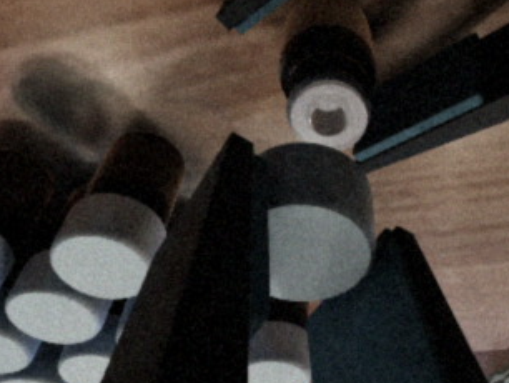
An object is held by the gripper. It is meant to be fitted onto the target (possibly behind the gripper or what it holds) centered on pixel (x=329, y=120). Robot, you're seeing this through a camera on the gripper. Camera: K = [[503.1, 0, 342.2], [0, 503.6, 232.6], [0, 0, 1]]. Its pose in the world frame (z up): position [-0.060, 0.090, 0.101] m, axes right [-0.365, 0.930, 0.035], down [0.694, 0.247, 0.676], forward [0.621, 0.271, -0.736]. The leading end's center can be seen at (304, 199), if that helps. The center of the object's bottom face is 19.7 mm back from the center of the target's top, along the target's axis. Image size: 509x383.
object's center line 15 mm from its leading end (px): (301, 253)
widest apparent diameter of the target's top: 77 px
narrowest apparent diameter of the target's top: 68 px
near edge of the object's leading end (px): (303, 141)
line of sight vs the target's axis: 30°
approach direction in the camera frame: [-0.03, -0.68, 0.74]
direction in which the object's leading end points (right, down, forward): [-0.03, -0.69, 0.72]
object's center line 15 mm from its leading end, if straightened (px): (302, 252)
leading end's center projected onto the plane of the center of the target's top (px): (305, 145)
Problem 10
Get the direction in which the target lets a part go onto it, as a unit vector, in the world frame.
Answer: [0.00, 0.00, -1.00]
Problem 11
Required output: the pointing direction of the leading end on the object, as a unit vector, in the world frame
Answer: [-0.02, 0.00, -1.00]
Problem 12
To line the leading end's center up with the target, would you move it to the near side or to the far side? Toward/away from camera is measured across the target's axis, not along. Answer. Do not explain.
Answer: near side
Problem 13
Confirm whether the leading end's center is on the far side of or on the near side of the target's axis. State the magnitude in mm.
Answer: far side, 7 mm
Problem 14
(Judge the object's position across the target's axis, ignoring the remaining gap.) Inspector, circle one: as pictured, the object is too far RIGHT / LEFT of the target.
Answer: Left
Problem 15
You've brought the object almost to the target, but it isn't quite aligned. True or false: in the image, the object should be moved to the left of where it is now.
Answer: False
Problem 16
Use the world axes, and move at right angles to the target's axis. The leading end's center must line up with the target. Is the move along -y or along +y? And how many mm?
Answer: +y, 3 mm
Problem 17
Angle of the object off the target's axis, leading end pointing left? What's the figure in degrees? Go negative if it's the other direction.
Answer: 0
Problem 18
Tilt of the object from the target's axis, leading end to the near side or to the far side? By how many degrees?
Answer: near side, 1°
